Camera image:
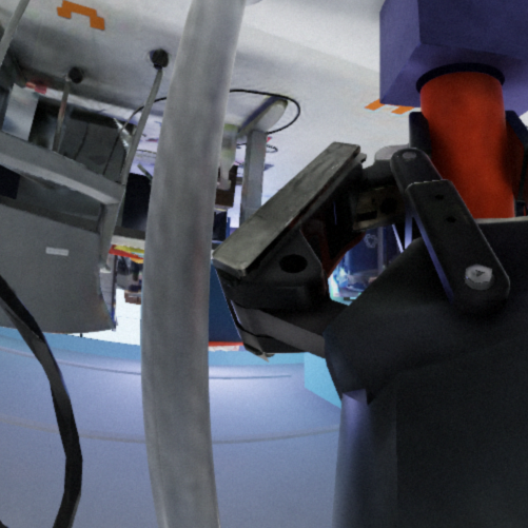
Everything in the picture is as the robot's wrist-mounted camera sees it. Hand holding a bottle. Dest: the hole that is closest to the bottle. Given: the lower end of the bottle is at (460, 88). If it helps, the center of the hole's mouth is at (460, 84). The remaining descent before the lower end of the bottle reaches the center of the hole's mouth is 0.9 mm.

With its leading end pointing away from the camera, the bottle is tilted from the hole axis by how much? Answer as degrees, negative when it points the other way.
0

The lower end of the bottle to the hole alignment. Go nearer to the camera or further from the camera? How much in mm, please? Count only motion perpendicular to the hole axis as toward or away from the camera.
Nearer, 2.7 mm

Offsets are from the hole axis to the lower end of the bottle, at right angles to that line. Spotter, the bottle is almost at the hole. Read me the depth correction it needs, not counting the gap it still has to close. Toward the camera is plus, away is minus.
+2.7 mm

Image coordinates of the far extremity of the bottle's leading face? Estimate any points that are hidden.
(462, 104)

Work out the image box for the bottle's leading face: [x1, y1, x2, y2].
[420, 69, 501, 104]

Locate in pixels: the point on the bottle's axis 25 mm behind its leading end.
(465, 145)

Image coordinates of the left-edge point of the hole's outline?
(416, 88)

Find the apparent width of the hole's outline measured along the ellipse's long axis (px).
89 px

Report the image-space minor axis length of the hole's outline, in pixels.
39 px

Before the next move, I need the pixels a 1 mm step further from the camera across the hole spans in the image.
1.0

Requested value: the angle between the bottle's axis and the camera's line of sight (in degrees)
66°

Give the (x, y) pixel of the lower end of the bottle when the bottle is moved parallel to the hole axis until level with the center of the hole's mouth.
(460, 87)

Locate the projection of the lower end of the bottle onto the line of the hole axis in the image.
(460, 86)
